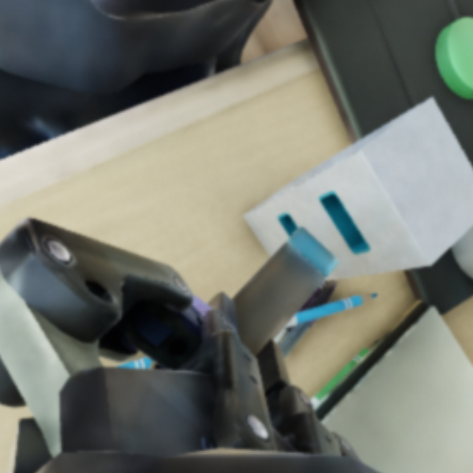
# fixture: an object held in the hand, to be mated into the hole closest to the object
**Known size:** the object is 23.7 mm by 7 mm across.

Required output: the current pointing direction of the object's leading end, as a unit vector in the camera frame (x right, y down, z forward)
[0.64, -0.68, 0.37]
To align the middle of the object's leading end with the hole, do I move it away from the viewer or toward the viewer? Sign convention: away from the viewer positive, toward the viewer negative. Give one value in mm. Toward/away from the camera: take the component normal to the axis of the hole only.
-1
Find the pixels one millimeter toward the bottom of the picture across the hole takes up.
2.2
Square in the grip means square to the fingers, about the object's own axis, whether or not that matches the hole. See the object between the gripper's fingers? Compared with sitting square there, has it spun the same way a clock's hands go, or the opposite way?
It has spun the opposite way to a clock's hands, by 12°.
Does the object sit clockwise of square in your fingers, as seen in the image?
No
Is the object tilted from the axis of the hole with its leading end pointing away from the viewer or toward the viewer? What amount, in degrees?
0 deg
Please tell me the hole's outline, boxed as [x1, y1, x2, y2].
[319, 192, 369, 252]
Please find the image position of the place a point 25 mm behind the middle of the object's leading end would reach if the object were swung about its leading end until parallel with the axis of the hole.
[278, 277]
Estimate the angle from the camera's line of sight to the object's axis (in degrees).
60 deg
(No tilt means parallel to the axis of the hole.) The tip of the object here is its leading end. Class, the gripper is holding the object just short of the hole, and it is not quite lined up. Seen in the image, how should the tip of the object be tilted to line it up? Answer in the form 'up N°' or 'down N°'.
down 8°
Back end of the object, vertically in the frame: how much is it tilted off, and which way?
8°, down
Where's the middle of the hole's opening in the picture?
[344, 223]
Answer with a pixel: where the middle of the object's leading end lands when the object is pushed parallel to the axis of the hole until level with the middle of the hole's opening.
[344, 224]
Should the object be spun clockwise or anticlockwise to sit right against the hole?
clockwise
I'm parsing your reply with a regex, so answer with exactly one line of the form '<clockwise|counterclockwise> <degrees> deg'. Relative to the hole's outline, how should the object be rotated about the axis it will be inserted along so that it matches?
clockwise 13 deg
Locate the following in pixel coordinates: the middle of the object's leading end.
[319, 245]
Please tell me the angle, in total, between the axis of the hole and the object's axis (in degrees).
8 deg
